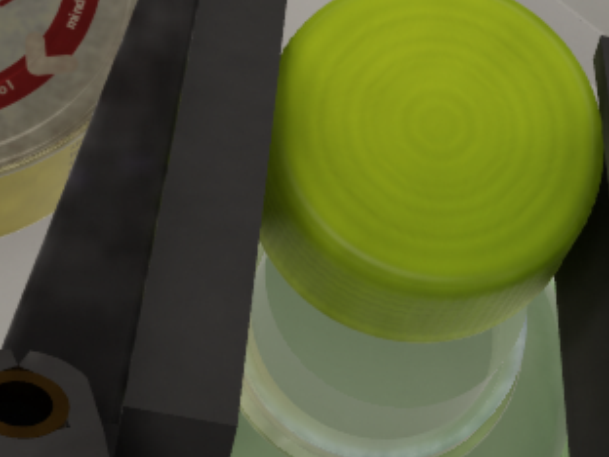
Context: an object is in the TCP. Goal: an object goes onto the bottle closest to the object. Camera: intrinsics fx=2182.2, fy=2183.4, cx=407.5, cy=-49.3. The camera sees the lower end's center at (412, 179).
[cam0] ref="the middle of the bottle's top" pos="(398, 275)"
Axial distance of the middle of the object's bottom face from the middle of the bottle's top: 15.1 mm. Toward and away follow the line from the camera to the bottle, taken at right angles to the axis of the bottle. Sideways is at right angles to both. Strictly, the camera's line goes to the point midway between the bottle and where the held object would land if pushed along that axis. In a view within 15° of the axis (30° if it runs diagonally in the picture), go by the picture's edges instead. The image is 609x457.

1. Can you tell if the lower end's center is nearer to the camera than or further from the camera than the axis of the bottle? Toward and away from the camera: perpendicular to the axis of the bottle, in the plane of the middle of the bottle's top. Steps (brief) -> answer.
Lower end at (412, 179), bottle at (398, 275)
Gap along the axis ≈ 15.1 mm
Pushed straight on, it lands at (385, 235)
Its miss has a component of 29.4 px further from the camera
Scale that way ≈ 9.81 px/mm
Offset = 29.4 / 9.81 = 3.0 mm
Answer: further
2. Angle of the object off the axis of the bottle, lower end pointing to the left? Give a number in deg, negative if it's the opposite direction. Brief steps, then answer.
Lower end at (412, 179)
10 mm back along its center line: (432, 137)
If it were straight, that would be at (432, 137)
The difference has a component of 0.4 px to the left
At about 11.63 px/mm, that's 0.4 / 11.63 = 0.0 mm
Its top leans asin(0.0 / 10) = 0° that way
Answer: 0
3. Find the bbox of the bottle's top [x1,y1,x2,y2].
[265, 150, 529, 406]
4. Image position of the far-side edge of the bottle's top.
(454, 164)
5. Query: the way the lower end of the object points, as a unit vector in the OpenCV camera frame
[-0.17, 0.45, 0.88]
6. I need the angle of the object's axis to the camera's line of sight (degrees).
23°
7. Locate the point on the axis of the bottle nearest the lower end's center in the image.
(427, 221)
